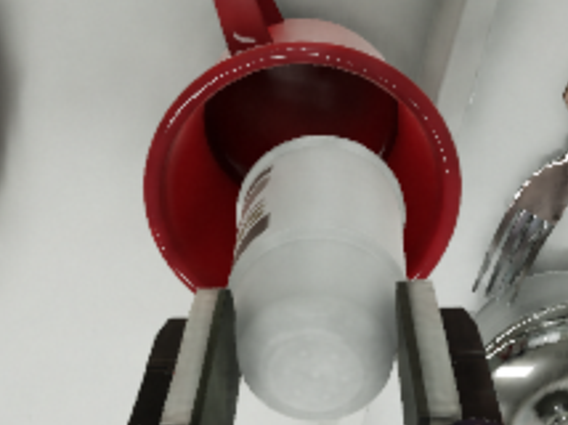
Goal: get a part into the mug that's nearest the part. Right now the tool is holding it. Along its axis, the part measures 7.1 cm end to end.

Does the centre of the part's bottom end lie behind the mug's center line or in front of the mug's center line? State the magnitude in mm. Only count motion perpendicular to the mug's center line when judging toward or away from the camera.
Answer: 0.2 mm in front
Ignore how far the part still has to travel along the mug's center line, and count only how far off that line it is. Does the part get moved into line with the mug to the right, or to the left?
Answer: left
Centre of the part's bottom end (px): (320, 214)
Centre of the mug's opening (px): (303, 204)
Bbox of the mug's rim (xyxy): [162, 63, 446, 322]
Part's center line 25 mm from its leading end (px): (319, 257)
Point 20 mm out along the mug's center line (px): (301, 238)
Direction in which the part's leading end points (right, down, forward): [0.03, -0.34, 0.94]
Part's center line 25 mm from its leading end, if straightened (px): (321, 260)
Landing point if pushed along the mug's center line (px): (320, 204)
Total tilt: 2.0°
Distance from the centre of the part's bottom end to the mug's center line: 4.9 mm
